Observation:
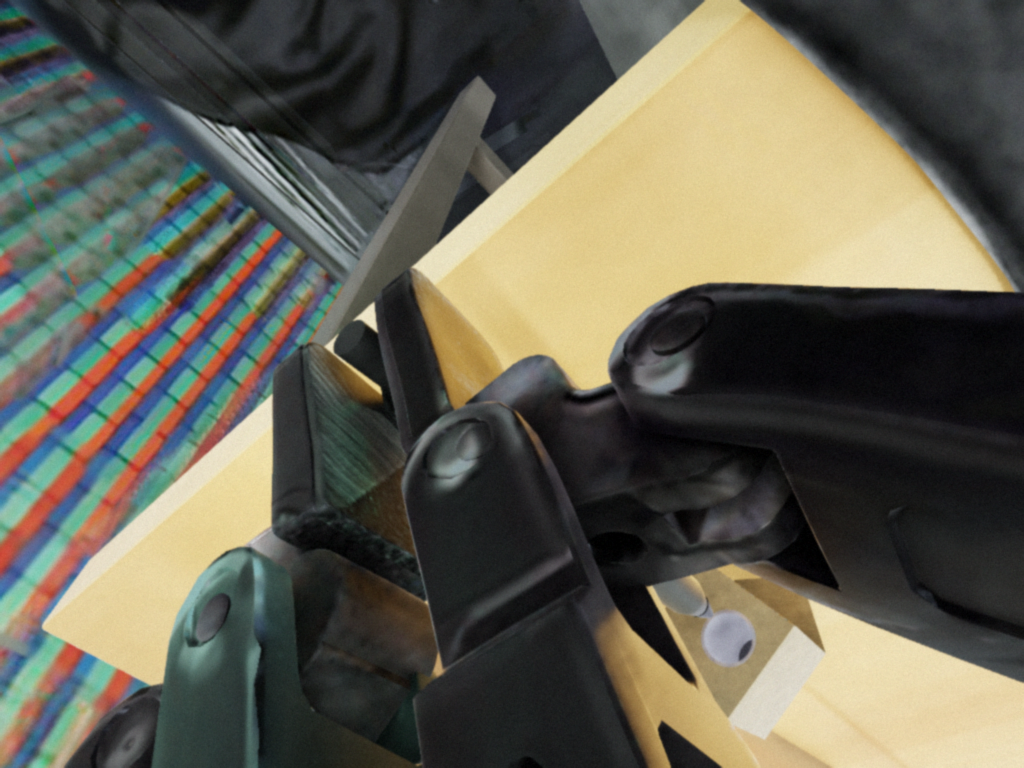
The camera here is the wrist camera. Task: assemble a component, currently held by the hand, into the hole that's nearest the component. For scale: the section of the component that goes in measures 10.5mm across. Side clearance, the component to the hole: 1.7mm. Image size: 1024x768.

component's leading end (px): (709, 614)
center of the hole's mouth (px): (727, 637)
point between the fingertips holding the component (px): (402, 362)
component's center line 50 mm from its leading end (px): (630, 553)
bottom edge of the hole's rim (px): (732, 663)
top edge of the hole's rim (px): (723, 612)
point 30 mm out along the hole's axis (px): (687, 609)
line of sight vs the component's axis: 25°
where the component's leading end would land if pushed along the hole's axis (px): (721, 623)

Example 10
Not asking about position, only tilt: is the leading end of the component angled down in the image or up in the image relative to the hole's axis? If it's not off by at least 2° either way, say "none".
none

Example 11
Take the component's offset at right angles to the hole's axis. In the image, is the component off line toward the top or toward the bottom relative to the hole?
Toward the top

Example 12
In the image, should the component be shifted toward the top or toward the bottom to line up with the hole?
Toward the bottom

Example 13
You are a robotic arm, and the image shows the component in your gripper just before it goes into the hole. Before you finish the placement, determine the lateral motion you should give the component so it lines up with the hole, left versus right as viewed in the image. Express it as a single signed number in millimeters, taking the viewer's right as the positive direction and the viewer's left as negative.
+0.9 mm
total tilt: 1°
